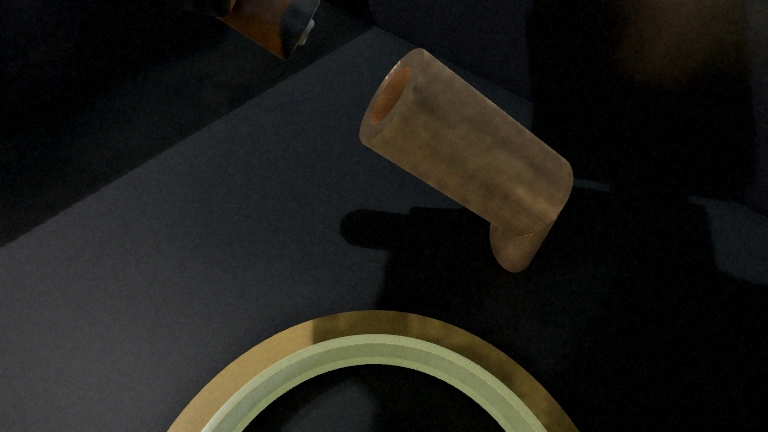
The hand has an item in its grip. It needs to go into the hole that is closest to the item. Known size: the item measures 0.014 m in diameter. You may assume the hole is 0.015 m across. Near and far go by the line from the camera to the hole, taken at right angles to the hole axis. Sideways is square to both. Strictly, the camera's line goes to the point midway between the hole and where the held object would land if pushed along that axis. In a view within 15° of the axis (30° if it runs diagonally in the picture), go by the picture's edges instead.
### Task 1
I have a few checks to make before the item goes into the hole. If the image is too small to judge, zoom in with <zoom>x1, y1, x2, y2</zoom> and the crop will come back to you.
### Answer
<zoom>200, 0, 480, 280</zoom>
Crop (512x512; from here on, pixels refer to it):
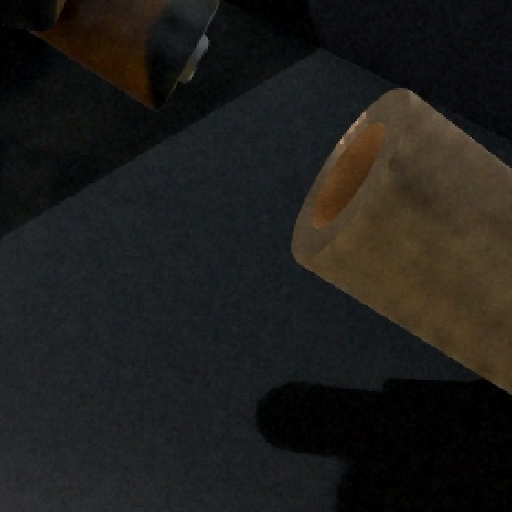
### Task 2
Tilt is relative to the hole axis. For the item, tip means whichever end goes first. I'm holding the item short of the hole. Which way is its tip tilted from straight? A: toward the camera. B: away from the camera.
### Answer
A
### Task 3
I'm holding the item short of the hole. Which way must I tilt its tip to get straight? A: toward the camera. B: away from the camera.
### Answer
B
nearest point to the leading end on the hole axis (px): (194, 69)
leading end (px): (199, 63)
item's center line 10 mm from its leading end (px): (116, 7)
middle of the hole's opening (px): (346, 175)
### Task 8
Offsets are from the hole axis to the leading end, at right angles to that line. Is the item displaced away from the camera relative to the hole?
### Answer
No
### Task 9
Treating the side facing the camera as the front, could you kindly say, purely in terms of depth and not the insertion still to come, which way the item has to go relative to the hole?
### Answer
Toward the back
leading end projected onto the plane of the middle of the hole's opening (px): (353, 171)
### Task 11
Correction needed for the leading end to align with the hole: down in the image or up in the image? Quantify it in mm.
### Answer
down, 0.8 mm
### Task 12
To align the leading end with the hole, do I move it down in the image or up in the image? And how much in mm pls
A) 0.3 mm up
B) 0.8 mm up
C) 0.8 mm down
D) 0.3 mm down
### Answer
C
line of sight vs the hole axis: 74°
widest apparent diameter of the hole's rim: 124 px
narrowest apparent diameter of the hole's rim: 34 px
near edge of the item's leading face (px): (200, 64)
